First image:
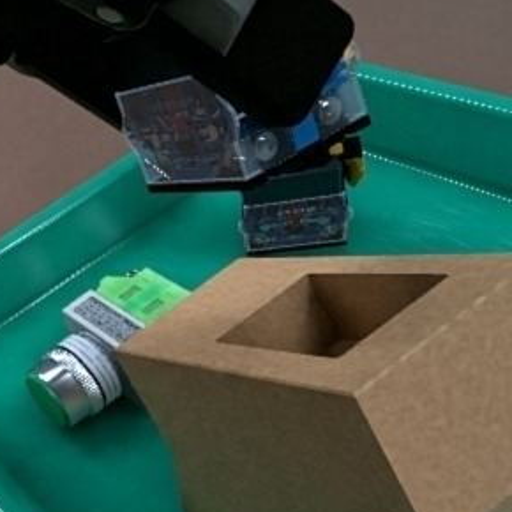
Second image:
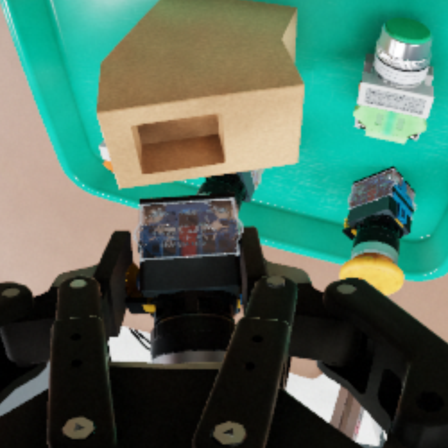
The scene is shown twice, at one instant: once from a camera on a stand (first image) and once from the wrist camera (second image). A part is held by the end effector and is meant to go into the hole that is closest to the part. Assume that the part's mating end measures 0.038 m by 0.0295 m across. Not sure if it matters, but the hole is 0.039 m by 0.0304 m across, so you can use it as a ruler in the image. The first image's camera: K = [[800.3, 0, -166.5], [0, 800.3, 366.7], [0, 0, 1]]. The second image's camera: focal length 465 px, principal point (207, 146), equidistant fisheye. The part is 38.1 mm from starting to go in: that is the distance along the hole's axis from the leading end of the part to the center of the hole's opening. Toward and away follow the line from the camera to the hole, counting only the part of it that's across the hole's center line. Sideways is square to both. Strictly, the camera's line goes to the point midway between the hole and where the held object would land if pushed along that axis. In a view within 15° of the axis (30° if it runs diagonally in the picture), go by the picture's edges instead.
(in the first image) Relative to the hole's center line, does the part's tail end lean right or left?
right
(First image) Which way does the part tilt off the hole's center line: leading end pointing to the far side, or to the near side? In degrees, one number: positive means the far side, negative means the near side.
0
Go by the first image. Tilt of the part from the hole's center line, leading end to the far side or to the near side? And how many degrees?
0 deg
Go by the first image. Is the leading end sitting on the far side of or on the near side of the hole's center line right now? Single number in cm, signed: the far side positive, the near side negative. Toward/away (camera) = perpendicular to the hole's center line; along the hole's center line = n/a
0.1
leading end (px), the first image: (251, 162)
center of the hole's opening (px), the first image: (320, 311)
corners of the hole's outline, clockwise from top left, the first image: (213, 341), (307, 273), (451, 273), (337, 359)
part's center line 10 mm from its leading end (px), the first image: (236, 119)
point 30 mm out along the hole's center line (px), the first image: (262, 198)
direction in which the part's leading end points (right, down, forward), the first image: [0.44, 0.86, 0.27]
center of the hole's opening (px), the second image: (180, 145)
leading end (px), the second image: (189, 215)
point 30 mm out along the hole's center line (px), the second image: (187, 197)
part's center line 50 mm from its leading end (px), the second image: (195, 341)
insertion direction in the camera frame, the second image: [-0.13, -0.69, 0.72]
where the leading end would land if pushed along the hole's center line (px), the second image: (180, 147)
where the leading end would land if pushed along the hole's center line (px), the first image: (326, 307)
